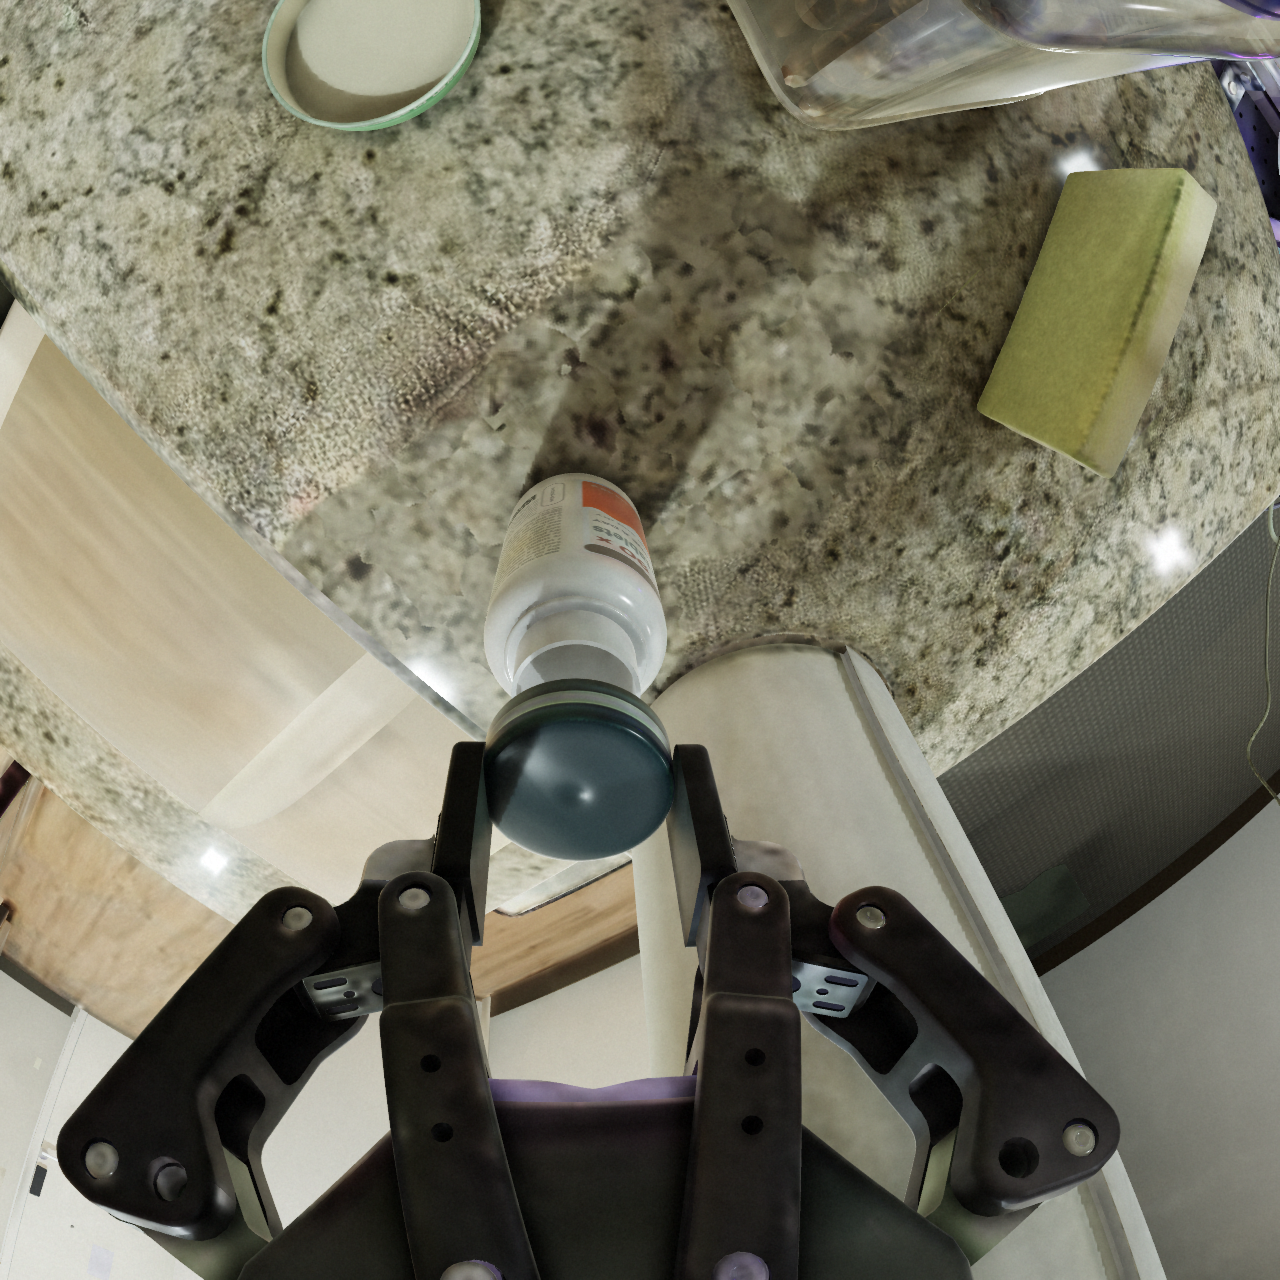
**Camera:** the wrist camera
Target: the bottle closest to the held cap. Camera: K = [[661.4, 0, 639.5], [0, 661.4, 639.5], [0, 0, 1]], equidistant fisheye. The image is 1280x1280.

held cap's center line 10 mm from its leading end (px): [576, 786]
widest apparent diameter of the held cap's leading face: 185 px
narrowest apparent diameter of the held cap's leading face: 146 px
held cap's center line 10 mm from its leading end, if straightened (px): [578, 788]
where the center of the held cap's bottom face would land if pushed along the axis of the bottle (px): [576, 695]
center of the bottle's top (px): [576, 695]
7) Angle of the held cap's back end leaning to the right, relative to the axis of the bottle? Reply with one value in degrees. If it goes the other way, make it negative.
-2
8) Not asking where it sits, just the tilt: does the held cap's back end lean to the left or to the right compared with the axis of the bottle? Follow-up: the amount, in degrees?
2° left
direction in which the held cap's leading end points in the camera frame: [-0.06, -0.46, 0.88]
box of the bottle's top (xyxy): [511, 639, 641, 745]
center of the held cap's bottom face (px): [577, 756]
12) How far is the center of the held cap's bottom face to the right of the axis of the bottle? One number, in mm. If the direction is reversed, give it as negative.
0
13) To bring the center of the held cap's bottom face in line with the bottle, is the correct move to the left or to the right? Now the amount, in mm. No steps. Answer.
0 mm
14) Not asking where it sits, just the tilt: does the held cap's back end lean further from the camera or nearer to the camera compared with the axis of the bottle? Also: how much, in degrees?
4° nearer
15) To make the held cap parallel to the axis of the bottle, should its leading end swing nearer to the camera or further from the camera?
nearer
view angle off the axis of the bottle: 36°
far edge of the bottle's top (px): [576, 745]
